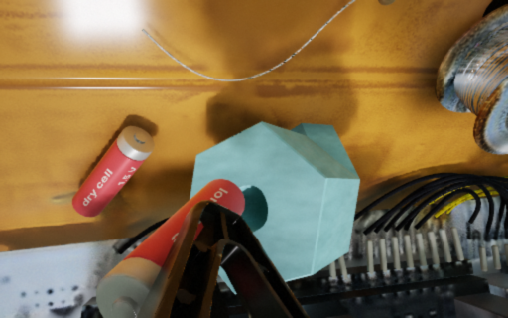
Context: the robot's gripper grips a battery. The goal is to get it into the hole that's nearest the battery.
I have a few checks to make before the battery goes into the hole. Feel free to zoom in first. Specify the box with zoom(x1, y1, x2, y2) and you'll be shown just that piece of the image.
zoom(60, 68, 310, 318)
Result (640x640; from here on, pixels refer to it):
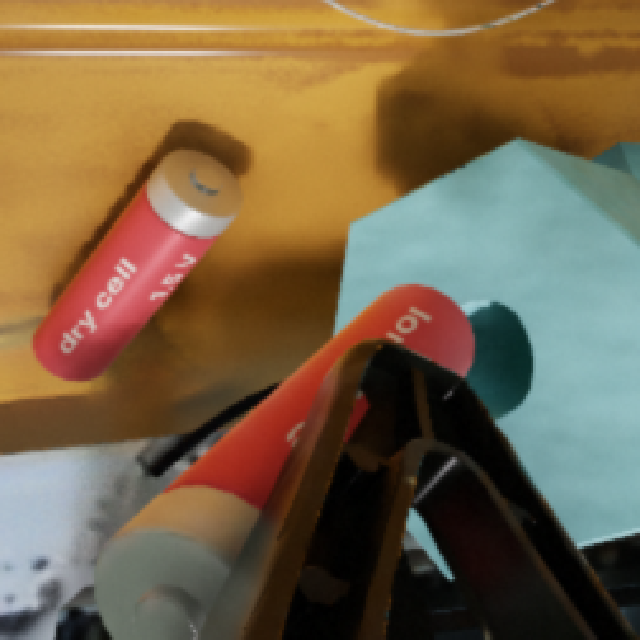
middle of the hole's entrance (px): (480, 360)
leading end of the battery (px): (422, 335)
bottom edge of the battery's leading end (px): (435, 388)
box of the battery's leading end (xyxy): [368, 281, 476, 388]
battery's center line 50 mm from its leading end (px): (178, 612)
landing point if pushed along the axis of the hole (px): (472, 332)
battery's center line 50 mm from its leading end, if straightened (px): (36, 361)

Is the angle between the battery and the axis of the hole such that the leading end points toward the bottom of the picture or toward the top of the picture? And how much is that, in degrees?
up, 22°

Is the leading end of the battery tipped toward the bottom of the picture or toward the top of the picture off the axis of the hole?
up

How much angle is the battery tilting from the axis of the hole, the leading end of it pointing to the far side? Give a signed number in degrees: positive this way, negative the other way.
11

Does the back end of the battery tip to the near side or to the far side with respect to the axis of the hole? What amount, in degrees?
near side, 11°

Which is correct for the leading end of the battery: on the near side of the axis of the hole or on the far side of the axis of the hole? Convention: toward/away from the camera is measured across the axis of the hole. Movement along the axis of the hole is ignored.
far side

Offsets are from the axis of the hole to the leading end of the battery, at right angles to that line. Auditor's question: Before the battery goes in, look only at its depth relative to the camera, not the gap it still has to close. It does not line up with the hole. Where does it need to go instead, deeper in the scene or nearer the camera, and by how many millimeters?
Nearer the camera, 1 mm
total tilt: 24°
